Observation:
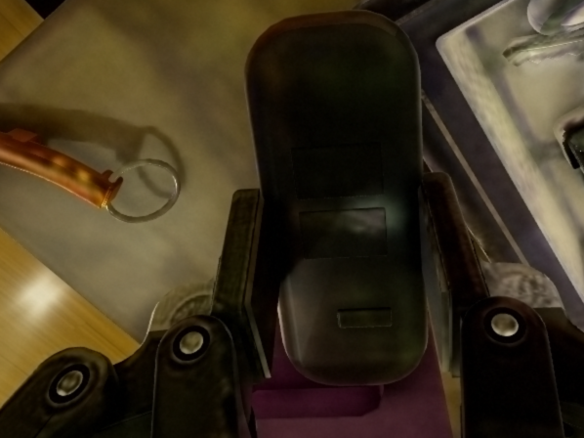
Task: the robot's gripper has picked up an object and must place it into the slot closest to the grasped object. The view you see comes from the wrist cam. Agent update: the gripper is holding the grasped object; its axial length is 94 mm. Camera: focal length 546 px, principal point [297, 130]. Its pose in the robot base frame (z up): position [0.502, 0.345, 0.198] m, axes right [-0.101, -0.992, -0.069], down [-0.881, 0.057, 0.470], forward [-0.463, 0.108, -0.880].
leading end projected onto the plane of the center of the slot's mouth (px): [358, 381]

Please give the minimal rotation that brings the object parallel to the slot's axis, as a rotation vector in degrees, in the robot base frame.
[0, -6, 0]
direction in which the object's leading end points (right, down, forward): [0.11, 0.93, 0.36]
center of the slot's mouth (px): [303, 385]
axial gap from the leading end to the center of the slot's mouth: 2 mm

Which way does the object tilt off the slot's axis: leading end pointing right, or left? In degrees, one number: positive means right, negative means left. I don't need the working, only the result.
-1

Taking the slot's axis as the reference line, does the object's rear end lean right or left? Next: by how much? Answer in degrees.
right, 1 degree

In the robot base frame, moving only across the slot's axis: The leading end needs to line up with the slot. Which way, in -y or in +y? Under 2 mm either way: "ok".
+y
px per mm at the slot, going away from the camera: 3.3

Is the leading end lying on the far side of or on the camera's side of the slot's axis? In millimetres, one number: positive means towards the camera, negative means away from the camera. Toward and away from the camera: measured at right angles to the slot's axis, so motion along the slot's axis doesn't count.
+1

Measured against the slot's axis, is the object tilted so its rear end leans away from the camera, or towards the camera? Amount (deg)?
away, 6 degrees

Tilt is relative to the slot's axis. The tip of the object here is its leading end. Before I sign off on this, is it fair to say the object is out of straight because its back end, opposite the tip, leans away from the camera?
Yes
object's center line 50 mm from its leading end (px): [342, 206]

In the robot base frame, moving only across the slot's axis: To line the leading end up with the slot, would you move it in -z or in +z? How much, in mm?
+z, 1 mm
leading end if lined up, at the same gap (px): [302, 379]

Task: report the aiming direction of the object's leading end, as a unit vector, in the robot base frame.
[-0.99, -0.02, 0.11]
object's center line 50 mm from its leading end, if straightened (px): [340, 220]
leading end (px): [358, 374]
